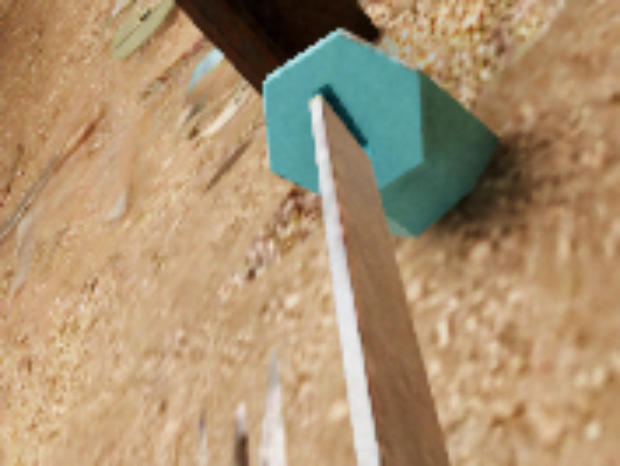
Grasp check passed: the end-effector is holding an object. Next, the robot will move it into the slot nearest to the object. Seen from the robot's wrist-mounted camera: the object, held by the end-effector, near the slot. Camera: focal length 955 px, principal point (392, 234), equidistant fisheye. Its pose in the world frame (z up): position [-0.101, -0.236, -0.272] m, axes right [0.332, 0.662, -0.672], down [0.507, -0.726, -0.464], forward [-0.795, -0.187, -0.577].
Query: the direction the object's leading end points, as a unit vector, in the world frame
[-0.97, 0.07, -0.23]

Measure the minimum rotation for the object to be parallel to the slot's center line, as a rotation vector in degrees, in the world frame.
[-2, -11, 4]

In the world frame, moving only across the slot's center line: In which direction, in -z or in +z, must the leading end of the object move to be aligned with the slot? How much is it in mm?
1.7 mm -z

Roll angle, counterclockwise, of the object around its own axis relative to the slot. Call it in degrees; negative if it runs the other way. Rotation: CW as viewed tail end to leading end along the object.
2

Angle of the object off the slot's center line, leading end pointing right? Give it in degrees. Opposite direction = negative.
-5

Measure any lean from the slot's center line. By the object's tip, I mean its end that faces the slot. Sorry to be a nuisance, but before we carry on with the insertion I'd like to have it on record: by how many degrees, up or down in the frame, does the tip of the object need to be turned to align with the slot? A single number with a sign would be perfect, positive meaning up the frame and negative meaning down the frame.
-10°

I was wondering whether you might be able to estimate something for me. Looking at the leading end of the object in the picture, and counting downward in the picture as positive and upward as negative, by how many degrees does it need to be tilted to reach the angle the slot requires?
+10°

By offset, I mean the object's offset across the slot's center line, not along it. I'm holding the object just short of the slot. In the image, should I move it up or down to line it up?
down

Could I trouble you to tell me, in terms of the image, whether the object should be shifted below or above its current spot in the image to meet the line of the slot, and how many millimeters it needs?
Below, 2.9 mm

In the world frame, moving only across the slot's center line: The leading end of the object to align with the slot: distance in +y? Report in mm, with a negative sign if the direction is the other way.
-2.1

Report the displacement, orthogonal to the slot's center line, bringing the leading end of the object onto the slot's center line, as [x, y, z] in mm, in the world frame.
[0.8, -2.1, -1.7]

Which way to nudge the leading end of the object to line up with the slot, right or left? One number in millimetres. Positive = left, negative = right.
0.0

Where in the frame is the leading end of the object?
(340, 130)

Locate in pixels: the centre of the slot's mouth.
(343, 123)

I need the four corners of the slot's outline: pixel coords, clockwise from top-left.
(311, 93), (328, 82), (375, 152), (358, 163)

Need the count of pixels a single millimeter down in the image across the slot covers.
4.1

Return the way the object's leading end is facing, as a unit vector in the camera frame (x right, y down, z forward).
[-0.12, -0.44, 0.89]

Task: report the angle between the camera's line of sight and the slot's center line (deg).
9

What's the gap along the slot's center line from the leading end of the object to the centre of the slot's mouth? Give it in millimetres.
Hard to tell from nearly end-on: roughly 17 to 41 mm. A side view would help.

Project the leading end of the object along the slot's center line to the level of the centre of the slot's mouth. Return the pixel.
(343, 111)

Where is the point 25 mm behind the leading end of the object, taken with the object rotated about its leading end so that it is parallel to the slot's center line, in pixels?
(336, 153)
